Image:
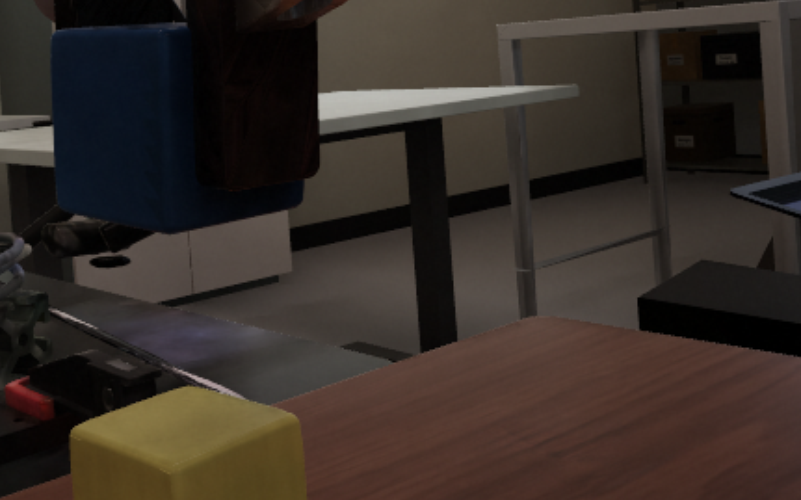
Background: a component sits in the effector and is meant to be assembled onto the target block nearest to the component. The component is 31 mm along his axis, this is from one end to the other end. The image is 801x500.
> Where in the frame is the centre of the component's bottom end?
(179, 209)
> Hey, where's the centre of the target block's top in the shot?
(182, 418)
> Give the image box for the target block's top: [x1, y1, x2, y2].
[62, 381, 305, 465]
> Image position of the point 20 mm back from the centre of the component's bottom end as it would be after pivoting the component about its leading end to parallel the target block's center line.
(169, 90)
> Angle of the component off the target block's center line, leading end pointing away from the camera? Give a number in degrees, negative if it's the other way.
3
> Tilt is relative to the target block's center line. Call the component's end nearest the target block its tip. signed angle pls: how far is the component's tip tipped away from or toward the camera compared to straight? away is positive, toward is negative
+3°
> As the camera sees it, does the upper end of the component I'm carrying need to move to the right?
No
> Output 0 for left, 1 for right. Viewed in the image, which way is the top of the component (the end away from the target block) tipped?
1
